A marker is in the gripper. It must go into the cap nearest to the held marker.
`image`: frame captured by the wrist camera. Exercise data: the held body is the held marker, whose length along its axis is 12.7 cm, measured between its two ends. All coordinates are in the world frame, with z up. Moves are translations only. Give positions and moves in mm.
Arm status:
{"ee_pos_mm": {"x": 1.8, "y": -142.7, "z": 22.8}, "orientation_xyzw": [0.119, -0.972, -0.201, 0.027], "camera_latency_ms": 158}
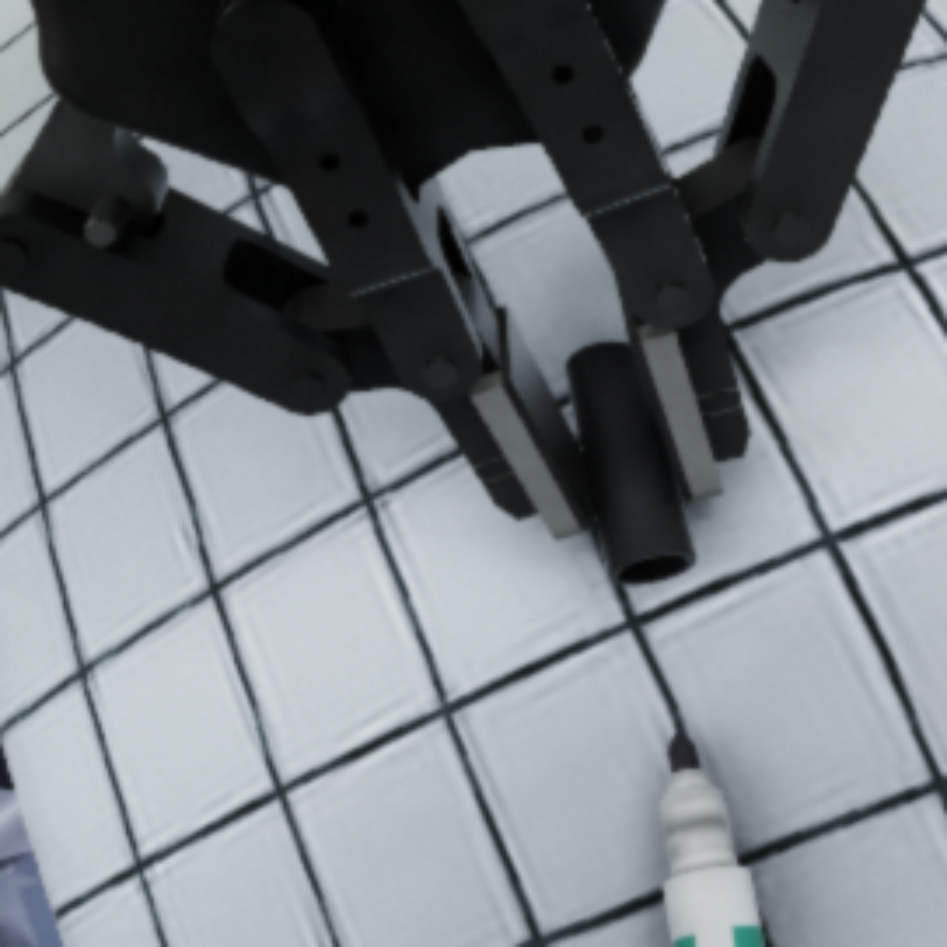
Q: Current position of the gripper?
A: {"x": 1.8, "y": -142.7, "z": 22.8}
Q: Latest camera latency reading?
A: 158 ms
